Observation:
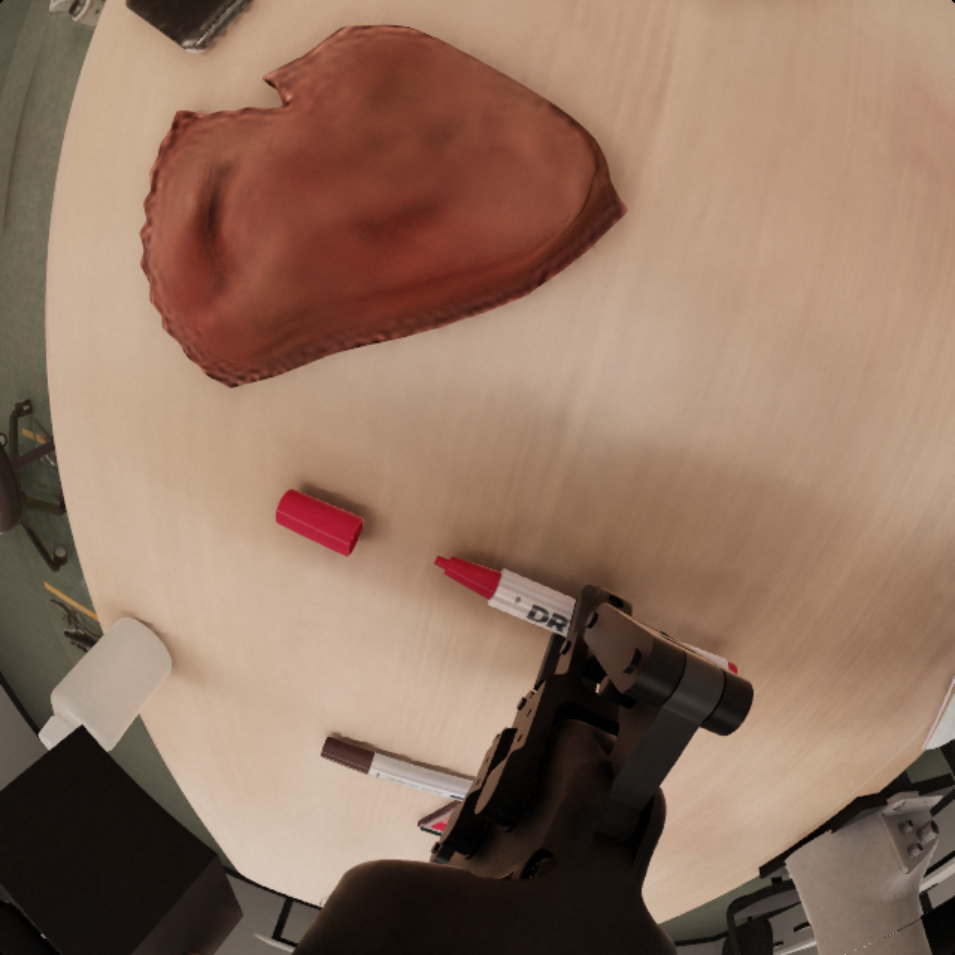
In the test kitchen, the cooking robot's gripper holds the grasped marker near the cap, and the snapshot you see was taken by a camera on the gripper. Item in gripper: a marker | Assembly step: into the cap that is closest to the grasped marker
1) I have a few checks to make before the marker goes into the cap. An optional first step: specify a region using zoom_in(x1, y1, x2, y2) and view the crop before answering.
zoom_in(320, 400, 530, 610)
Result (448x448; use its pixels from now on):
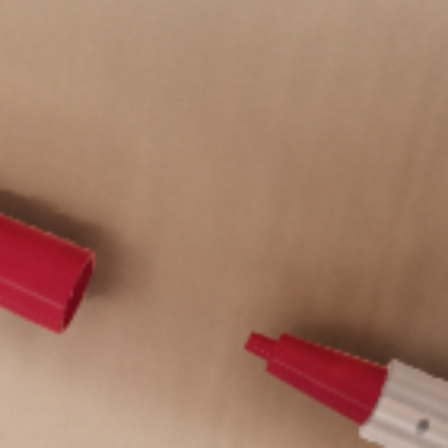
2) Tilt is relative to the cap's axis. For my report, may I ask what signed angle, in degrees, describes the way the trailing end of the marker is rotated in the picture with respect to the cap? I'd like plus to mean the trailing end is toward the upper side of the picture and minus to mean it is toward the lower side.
-2.9°
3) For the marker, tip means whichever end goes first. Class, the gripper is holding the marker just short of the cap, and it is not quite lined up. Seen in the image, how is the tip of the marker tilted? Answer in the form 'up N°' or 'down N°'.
up 2.9°
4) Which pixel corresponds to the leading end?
(247, 339)
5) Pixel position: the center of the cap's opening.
(77, 293)
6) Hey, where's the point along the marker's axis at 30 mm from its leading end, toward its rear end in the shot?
(397, 406)
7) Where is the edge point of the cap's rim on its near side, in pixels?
(72, 291)
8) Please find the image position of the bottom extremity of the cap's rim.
(63, 329)
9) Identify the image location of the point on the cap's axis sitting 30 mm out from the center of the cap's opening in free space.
(228, 356)
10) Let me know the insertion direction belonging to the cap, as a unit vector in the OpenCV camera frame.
[-0.92, -0.38, -0.05]
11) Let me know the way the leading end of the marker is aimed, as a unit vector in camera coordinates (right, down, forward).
[-0.91, -0.41, 0.02]
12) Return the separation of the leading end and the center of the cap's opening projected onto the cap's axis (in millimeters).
32 mm
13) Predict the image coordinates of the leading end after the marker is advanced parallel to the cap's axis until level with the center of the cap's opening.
(86, 272)
